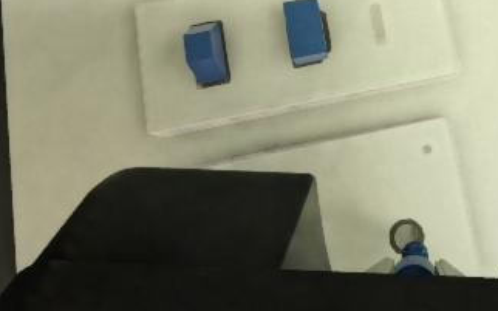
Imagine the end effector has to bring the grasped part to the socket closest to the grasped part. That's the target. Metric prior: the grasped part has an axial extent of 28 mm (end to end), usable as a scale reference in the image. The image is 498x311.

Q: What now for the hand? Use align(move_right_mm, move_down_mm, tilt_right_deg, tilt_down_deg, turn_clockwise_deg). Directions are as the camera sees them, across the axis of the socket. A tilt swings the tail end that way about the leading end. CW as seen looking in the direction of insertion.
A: align(-0.1, 0.1, 7, -6, 0)
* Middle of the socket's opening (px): (406, 237)
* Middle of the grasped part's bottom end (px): (415, 254)
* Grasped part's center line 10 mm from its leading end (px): (414, 265)
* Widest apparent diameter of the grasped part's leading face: 28 px
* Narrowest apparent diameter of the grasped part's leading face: 26 px
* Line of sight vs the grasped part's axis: 18.0°

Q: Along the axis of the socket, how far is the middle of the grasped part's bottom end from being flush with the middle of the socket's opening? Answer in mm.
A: Unclear when looking along the axis: about 9 to 32 mm. A side view would settle it.
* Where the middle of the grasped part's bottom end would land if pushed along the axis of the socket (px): (406, 236)
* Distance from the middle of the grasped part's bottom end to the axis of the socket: 0.1 mm
